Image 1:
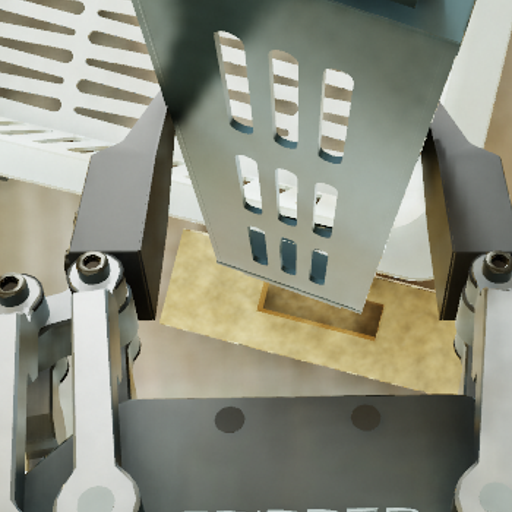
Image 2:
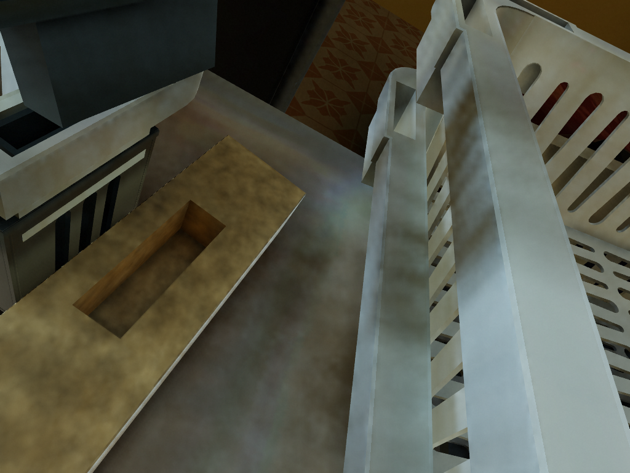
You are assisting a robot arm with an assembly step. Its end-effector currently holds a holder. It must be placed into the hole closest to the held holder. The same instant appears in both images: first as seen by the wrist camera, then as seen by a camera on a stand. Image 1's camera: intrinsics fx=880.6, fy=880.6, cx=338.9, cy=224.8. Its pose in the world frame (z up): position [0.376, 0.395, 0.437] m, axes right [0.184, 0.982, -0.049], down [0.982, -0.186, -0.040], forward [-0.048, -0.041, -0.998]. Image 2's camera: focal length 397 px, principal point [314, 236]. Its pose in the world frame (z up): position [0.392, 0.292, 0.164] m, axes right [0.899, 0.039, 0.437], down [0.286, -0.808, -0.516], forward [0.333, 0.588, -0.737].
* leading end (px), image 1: [295, 280]
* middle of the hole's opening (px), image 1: [320, 307]
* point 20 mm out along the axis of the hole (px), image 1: [317, 310]
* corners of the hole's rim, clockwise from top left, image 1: [265, 274], [384, 304], [375, 341], [256, 310]
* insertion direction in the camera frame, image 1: [0.05, 0.04, 1.00]
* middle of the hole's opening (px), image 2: [160, 259]
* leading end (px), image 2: [134, 82]
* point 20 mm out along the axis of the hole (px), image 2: [169, 228]
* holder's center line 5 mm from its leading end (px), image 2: [131, 58]
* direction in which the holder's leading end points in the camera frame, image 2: [-0.22, 0.68, 0.70]
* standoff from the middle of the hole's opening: 69 mm
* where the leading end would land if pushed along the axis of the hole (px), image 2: [112, 252]
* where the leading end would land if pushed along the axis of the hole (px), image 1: [310, 276]
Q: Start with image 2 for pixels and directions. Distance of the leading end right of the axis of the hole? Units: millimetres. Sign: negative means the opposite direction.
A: -15
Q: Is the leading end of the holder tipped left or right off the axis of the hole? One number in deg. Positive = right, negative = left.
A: +12
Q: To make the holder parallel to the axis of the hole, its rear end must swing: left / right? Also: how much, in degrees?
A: 12° right
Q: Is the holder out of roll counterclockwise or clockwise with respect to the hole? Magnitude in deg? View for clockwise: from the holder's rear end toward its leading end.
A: 5° clockwise
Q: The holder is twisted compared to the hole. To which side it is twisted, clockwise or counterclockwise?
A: Clockwise
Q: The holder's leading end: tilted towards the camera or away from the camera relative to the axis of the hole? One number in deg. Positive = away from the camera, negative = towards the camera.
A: -10
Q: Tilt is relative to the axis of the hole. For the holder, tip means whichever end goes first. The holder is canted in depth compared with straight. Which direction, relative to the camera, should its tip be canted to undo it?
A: Away from the camera
